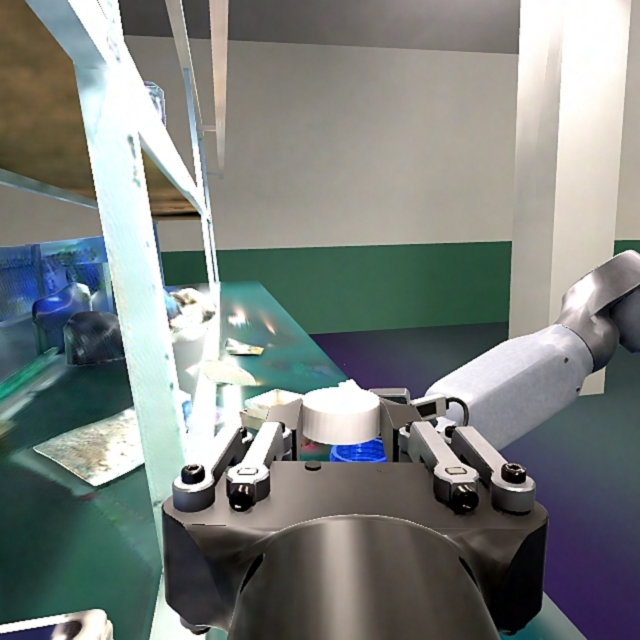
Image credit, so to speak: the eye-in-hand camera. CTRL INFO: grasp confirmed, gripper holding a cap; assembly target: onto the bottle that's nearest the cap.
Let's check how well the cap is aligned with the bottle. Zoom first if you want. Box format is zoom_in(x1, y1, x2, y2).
zoom_in(240, 330, 450, 540)
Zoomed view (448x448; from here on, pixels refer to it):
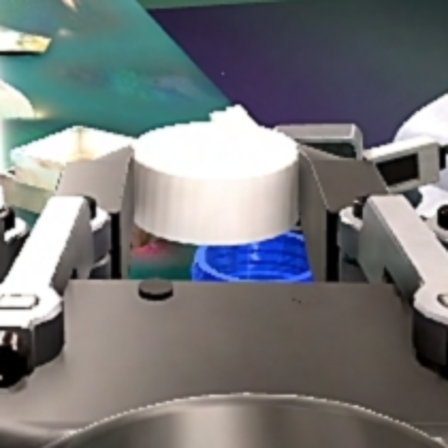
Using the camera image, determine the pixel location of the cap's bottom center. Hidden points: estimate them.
(215, 212)
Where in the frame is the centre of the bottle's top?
(260, 254)
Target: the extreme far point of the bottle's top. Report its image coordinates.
(259, 228)
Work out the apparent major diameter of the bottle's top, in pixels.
133 px
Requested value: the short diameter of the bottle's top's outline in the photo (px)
56 px
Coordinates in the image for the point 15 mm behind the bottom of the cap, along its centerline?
(215, 145)
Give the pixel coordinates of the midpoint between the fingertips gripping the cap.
(214, 156)
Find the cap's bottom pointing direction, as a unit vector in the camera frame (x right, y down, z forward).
[0.00, 0.99, 0.15]
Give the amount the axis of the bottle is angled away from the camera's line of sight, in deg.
66 degrees
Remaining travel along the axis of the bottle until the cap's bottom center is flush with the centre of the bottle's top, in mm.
14.0 mm
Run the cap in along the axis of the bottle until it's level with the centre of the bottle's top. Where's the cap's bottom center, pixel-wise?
(216, 272)
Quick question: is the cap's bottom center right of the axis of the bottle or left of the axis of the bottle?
left
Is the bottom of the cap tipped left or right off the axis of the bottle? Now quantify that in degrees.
left, 1 degree
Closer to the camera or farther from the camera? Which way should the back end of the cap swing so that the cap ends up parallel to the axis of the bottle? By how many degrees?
closer, 1 degree
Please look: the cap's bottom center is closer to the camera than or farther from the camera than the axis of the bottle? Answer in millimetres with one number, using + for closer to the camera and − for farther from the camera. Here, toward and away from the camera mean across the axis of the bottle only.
9.3
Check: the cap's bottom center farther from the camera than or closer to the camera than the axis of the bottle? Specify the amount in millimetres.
closer, 9.3 mm
